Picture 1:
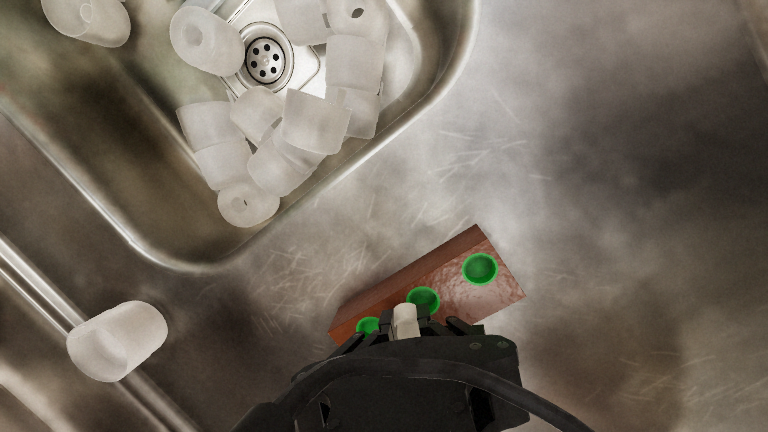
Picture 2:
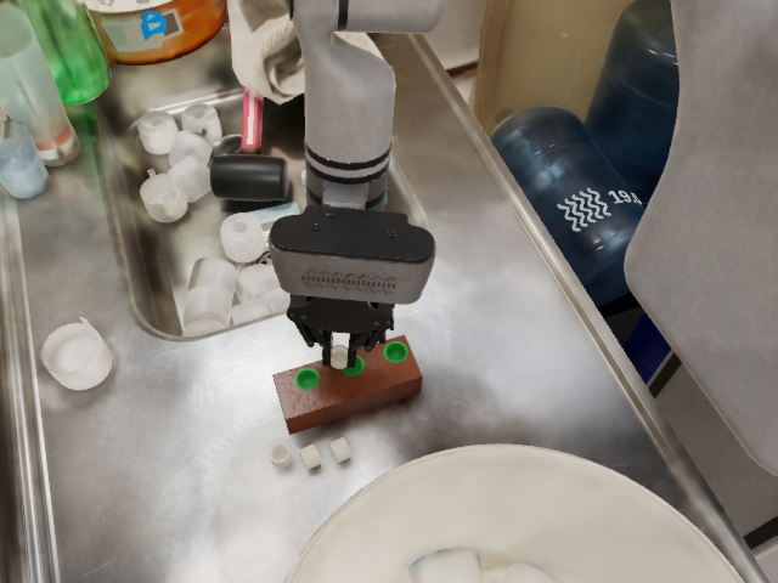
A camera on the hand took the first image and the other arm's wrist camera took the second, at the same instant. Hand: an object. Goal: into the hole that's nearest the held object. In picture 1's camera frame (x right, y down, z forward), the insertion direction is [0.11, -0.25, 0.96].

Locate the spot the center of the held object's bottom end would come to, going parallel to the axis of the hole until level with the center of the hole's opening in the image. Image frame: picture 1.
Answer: [406, 304]
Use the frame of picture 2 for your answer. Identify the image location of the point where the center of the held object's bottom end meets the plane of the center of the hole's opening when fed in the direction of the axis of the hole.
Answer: [340, 365]
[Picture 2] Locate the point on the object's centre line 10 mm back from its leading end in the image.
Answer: [339, 355]
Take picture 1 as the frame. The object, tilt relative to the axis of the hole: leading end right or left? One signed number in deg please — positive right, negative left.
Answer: -5
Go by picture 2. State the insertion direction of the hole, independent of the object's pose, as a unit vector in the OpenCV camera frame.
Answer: [-0.01, 0.56, 0.83]
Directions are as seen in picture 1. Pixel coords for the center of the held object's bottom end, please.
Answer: [406, 313]
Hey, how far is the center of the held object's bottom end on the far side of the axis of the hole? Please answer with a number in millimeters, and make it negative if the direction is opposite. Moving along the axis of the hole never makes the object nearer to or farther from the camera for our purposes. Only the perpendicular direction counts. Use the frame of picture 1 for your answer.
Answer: 2
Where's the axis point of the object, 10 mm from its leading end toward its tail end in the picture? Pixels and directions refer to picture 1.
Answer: [407, 325]
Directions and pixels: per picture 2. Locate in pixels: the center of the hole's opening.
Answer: [352, 365]
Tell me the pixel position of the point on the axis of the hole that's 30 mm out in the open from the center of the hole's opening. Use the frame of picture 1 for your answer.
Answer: [424, 330]
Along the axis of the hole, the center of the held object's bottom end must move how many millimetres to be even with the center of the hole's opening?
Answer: 10 mm
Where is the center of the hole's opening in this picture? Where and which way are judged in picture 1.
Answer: [422, 301]
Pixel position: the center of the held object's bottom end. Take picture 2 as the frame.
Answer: [339, 359]
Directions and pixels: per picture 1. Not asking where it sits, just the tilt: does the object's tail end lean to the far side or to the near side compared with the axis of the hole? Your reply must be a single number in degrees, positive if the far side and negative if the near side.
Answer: 8
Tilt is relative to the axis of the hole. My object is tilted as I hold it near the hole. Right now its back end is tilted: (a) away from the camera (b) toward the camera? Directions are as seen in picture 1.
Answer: a
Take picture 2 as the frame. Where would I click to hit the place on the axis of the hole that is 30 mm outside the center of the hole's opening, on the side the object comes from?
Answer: [350, 349]
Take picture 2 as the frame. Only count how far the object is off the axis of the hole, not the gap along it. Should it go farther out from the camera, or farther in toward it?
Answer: Farther in toward the camera, 2 mm.
